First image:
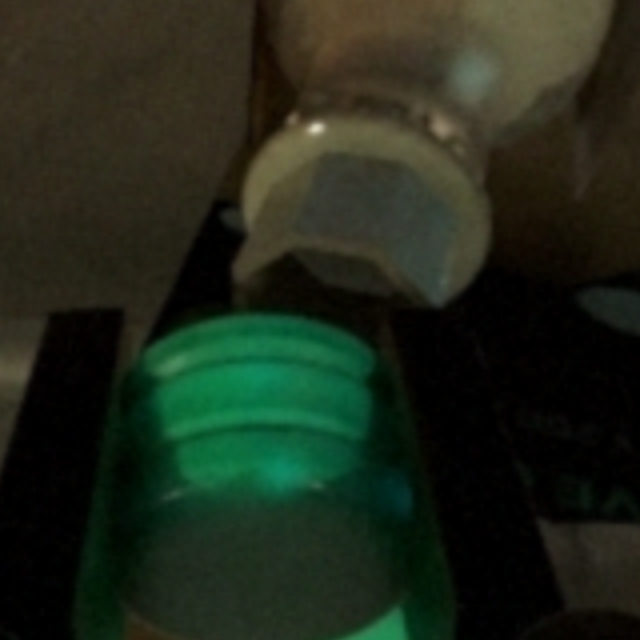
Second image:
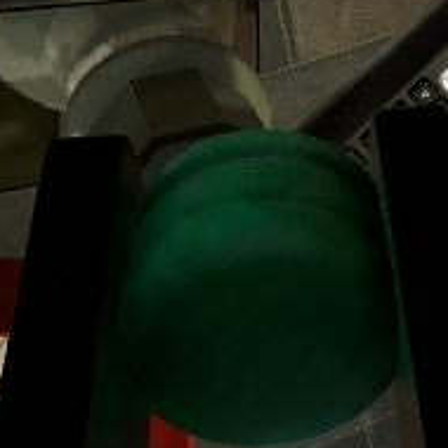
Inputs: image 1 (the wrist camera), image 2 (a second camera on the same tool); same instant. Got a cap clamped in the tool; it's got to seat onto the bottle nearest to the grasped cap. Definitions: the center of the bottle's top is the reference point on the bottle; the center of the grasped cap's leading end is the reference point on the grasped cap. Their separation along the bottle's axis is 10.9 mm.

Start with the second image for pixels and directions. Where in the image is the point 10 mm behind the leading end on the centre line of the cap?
(265, 300)
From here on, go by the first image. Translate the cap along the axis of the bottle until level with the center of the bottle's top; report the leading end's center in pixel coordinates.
(288, 328)
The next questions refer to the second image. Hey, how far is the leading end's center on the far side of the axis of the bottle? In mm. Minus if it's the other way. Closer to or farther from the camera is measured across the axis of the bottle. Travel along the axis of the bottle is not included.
-1.3
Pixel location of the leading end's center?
(263, 234)
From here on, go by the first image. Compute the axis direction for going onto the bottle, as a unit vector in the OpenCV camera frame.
[0.28, -0.59, 0.75]
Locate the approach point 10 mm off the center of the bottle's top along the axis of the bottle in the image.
(305, 394)
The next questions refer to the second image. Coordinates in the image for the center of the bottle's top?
(200, 203)
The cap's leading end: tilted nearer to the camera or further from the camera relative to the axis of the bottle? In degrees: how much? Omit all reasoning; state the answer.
5.5 degrees further
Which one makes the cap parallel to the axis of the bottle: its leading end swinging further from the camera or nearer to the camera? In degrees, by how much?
5.5 degrees nearer
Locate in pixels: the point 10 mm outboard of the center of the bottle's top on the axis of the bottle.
(223, 257)
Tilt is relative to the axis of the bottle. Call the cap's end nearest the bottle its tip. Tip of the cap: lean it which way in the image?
Left
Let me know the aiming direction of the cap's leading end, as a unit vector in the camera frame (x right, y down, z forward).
[-0.10, -0.50, 0.86]
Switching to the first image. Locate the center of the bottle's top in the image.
(330, 318)
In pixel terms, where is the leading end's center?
(258, 410)
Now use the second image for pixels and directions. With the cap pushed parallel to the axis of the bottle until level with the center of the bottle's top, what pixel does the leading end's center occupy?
(234, 177)
